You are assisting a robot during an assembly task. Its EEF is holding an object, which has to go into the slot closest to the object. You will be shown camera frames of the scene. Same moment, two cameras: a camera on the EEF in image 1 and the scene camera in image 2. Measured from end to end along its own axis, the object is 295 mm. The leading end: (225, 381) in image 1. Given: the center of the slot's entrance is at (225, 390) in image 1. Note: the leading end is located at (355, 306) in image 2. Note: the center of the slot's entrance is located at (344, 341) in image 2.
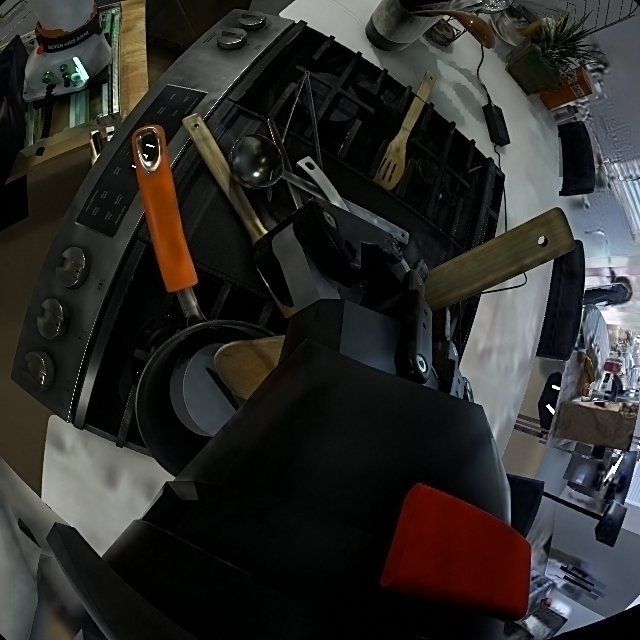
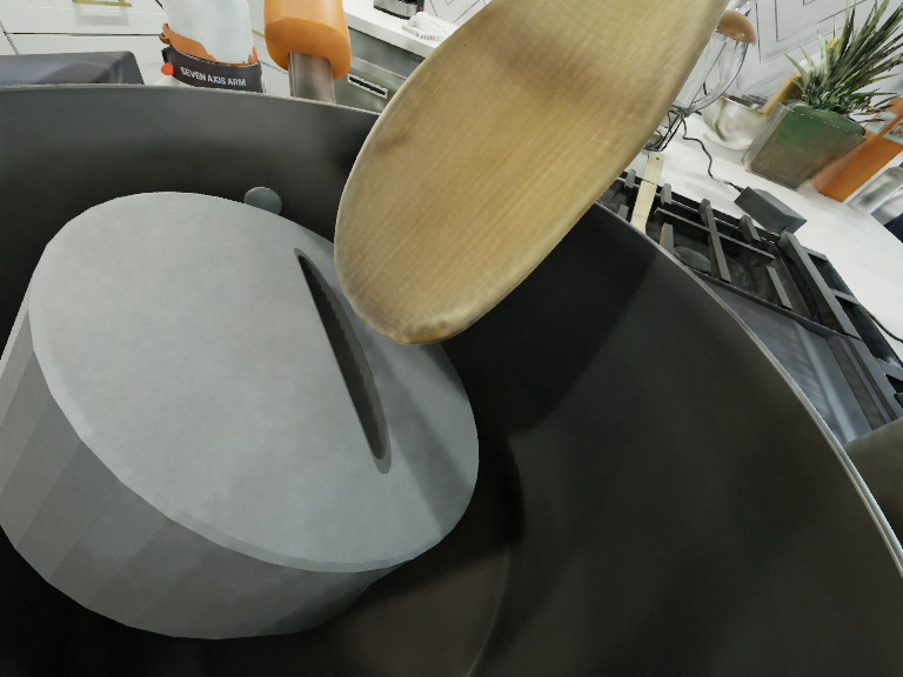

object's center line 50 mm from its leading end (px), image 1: (257, 368)
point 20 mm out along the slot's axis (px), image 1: (237, 388)
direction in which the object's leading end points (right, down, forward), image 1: [-0.75, 0.36, 0.55]
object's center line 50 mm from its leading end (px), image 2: (497, 135)
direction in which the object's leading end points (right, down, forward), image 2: [-0.67, 0.70, 0.24]
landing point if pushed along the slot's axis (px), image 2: (343, 319)
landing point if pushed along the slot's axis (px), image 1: (222, 382)
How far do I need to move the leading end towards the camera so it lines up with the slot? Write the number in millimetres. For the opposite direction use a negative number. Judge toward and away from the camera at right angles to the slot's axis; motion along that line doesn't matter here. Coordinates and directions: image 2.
+7
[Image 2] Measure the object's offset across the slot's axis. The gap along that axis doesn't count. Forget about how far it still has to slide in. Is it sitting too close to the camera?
No
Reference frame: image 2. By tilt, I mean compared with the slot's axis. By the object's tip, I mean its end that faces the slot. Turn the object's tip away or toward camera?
away
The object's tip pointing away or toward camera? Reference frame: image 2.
toward
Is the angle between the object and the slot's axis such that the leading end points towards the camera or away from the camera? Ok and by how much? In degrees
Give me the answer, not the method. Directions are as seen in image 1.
away, 1°
